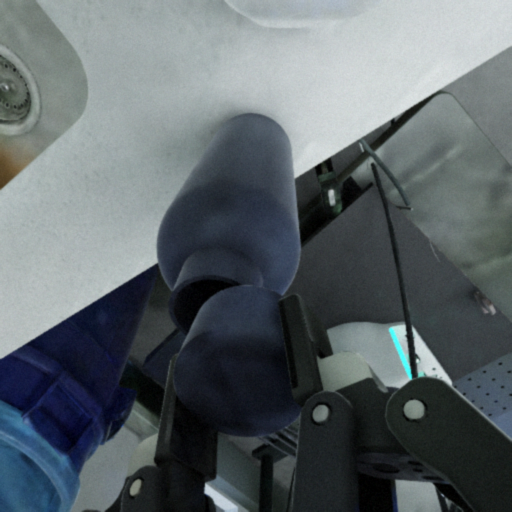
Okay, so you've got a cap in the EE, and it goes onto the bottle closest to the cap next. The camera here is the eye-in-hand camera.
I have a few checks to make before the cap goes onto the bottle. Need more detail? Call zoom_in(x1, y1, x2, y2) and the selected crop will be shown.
zoom_in(120, 190, 380, 450)
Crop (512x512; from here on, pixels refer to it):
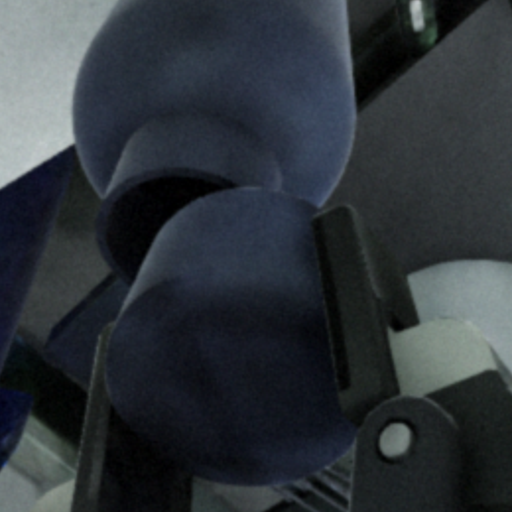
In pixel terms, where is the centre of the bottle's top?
(185, 241)
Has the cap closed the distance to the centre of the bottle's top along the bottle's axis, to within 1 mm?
no
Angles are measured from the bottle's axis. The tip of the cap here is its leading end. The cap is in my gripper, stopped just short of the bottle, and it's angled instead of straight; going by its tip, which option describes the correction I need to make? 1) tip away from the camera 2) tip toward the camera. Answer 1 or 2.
2
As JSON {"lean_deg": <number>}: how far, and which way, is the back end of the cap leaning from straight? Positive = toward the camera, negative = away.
{"lean_deg": 9}
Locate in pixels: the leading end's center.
(257, 285)
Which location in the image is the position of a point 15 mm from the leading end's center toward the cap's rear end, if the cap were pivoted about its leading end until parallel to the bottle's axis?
(250, 348)
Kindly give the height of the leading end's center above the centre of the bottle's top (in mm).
9.5
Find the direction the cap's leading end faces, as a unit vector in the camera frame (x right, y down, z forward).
[0.10, -0.38, 0.92]
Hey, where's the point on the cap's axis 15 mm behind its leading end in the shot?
(247, 336)
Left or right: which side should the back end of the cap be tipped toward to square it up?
Right
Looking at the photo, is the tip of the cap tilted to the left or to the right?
To the right.
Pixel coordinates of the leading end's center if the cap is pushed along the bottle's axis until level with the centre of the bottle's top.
(260, 251)
